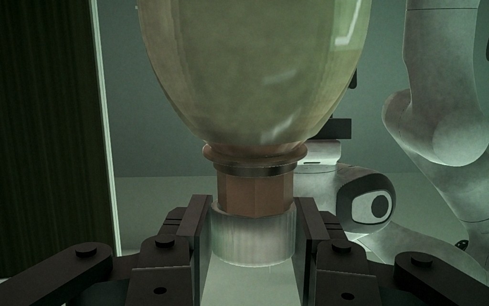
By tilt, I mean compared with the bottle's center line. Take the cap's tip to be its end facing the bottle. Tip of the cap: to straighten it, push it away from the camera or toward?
Toward

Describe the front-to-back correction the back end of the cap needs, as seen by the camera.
Leaning away from the camera

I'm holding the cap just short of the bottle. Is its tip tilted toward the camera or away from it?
Away from the camera.

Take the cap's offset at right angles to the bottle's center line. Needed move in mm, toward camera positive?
7 mm

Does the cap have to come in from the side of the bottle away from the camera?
Yes

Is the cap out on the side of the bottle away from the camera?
Yes
